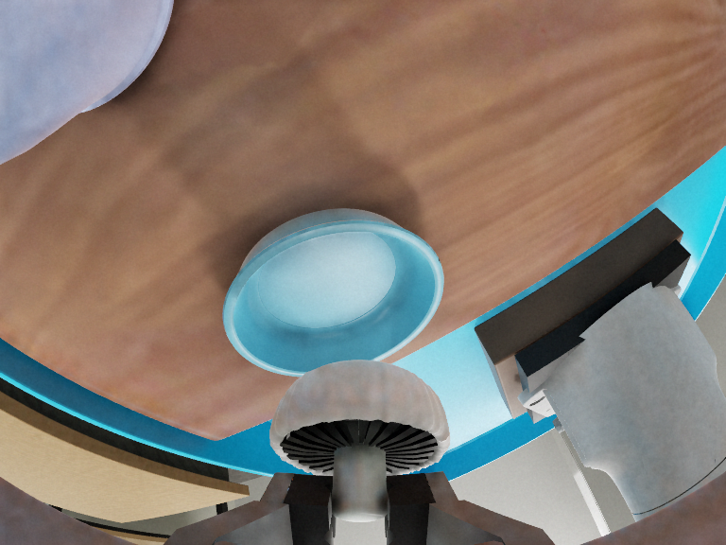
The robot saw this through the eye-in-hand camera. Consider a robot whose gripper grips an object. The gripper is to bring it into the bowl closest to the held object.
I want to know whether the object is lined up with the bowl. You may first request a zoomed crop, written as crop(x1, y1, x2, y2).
crop(50, 125, 470, 545)
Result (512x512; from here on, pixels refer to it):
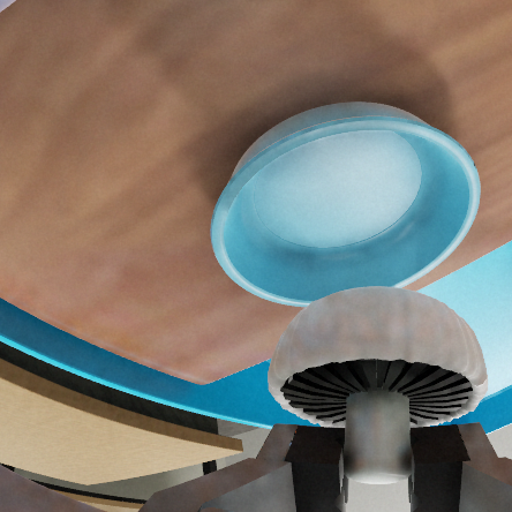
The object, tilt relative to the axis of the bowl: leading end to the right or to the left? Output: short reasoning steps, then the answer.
Leading end at (378, 327)
30 mm back along its center line: (377, 453)
If it were straight, that would be at (417, 450)
The difference has a component of 38.1 px to the left
At about 5.07 px/mm, that's 38.1 / 5.07 = 7.5 mm
Its back end leans asin(7.5 / 30) = 14° that way, so its leading end points to the right
Answer: right
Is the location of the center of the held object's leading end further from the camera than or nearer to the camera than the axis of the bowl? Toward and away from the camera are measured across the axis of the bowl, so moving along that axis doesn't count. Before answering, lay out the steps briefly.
Leading end at (378, 327), bowl at (352, 235)
Gap along the axis ≈ 26.2 mm
Pushed straight in, it lands at (352, 241)
Its miss has a component of 6.0 px further from the camera
Scale that way ≈ 2.31 px/mm
Offset = 6.0 / 2.31 = 2.6 mm
Answer: further
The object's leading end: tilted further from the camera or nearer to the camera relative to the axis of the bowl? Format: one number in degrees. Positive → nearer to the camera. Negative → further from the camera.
-8
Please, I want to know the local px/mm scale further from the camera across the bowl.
2.4
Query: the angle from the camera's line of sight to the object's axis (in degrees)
59 deg
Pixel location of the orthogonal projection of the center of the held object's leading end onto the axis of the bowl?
(378, 322)
